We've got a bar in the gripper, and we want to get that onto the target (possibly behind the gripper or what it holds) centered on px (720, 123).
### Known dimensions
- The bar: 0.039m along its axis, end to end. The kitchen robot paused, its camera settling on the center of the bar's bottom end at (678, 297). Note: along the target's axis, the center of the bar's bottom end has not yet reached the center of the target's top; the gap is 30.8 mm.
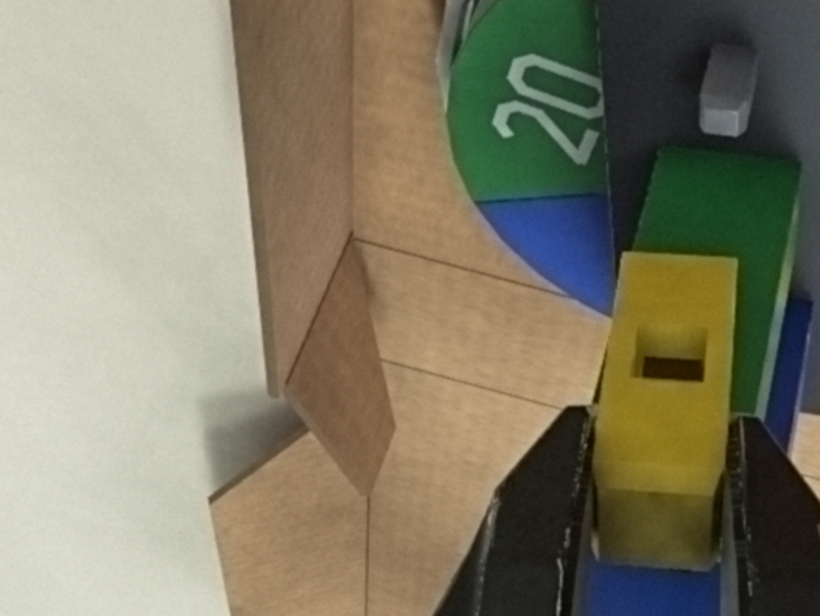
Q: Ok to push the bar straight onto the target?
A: Not yet. Tilt the bar's rear end 4.8° left and 15.2° away from the camera, pivoting on its leading end. Shift the bar 1 mm away from the camera. Then slide it straight on.
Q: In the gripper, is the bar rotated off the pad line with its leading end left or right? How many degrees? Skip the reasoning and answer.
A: right, 2.7°
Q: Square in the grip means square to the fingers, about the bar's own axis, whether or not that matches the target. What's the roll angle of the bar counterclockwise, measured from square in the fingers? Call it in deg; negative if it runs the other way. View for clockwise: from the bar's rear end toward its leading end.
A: 1.1
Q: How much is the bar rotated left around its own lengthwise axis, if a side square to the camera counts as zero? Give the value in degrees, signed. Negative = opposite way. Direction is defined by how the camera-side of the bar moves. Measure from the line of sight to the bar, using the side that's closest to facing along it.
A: 3.0
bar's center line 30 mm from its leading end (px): (660, 470)
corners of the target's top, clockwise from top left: (699, 105), (742, 110), (740, 140), (699, 135)
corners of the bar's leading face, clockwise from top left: (622, 250), (737, 256), (731, 343), (622, 336)
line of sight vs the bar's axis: 39.3°
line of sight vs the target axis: 47.2°
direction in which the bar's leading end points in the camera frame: [0.12, -0.64, 0.76]
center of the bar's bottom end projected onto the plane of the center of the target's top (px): (720, 120)
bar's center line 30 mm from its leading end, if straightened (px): (628, 506)
